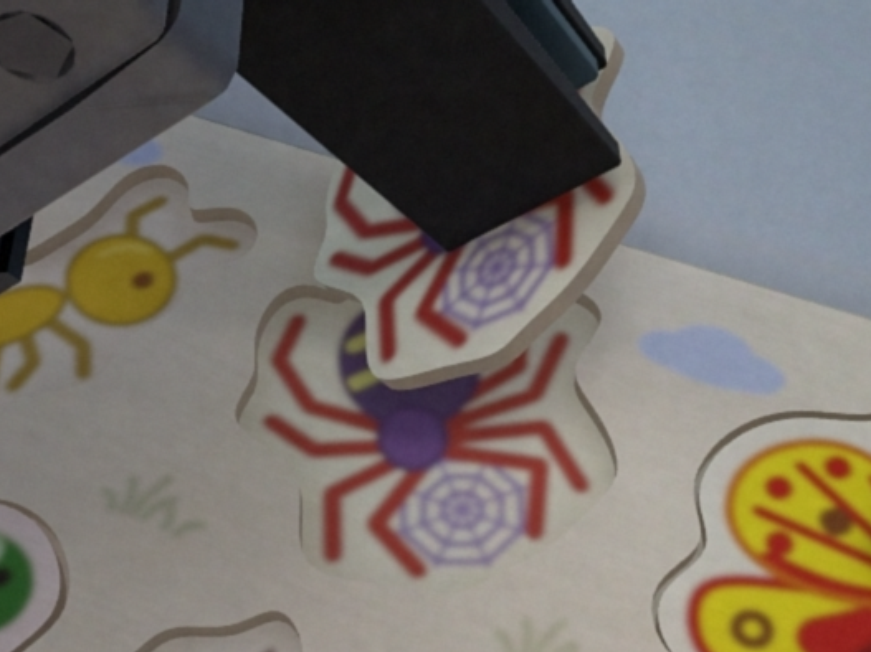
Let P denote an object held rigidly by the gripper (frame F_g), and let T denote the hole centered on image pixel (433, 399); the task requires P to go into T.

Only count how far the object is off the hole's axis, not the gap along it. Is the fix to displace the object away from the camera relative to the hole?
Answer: No
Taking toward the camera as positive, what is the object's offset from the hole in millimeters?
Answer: -25.8 mm
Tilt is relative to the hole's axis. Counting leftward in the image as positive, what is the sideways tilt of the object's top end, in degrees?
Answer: 32°
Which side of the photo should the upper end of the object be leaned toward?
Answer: The right.
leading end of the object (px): [477, 201]
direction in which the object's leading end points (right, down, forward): [0.53, 0.43, 0.73]
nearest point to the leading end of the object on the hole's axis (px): [429, 330]
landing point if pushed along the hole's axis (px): [478, 276]
